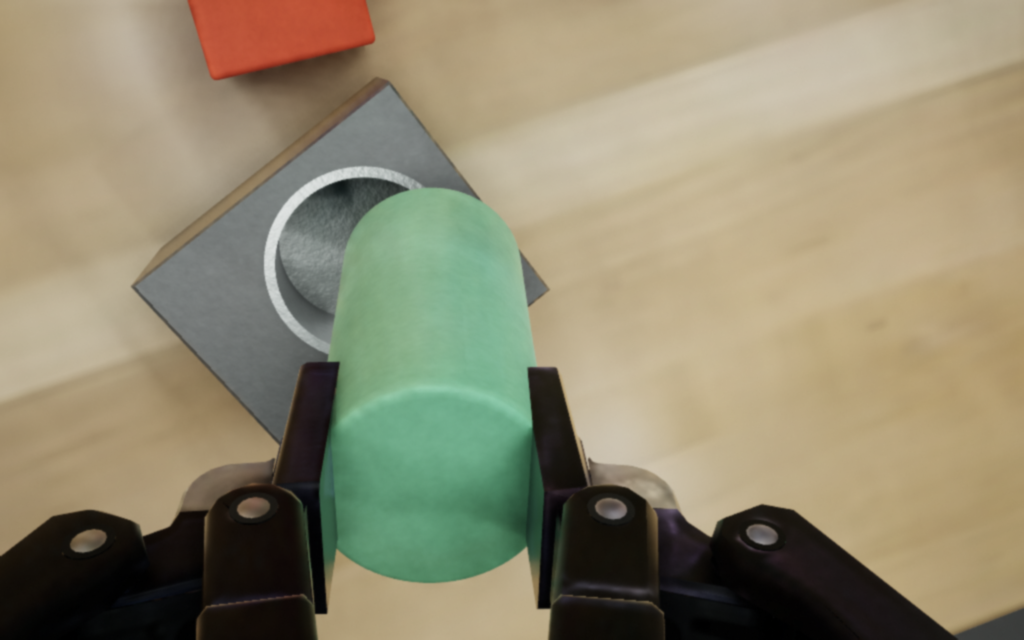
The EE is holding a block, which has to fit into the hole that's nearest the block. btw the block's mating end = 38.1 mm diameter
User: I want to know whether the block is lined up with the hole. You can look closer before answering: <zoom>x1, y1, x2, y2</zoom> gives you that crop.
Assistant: <zoom>240, 120, 700, 580</zoom>
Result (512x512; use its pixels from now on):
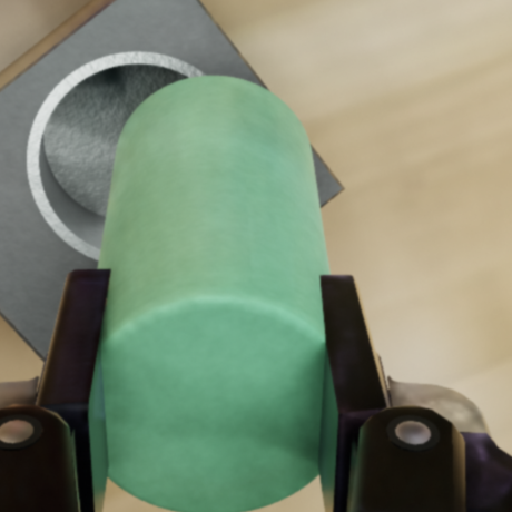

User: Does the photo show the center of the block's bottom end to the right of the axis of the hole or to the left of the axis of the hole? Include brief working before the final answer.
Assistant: Leading end at (214, 164), hole at (139, 162)
Gap along the axis ≈ 7.0 mm
Pushed straight in, it lands at (210, 157)
Its miss has a component of 71.1 px to the right
Scale that way ≈ 5.04 px/mm
Offset = 71.1 / 5.04 = 14.1 mm
=> right

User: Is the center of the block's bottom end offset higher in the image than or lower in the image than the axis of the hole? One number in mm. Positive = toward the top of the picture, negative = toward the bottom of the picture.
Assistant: 0.5

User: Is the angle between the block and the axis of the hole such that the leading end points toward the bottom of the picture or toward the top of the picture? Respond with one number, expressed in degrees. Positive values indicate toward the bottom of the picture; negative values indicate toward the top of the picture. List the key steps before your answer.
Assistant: Leading end at (214, 164)
50 mm back along its center line: (214, 312)
If it were straight, that would be at (251, 228)
The difference has a component of 86.6 px toward the bottom of the picture
At about 6.19 px/mm, that's 86.6 / 6.19 = 14.0 mm
Its tail end leans asin(14.0 / 50) = 16° that way, so its leading end points toward the top of the picture
=> -16

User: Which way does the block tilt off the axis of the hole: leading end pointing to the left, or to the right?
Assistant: right

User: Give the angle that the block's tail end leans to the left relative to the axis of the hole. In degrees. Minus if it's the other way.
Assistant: 7

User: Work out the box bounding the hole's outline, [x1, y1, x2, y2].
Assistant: [39, 64, 236, 256]

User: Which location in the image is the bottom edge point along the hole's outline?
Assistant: (143, 257)

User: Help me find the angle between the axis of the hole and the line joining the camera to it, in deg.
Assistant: 12 degrees

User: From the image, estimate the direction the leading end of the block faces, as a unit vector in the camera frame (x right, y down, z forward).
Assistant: [-0.06, -0.51, 0.86]
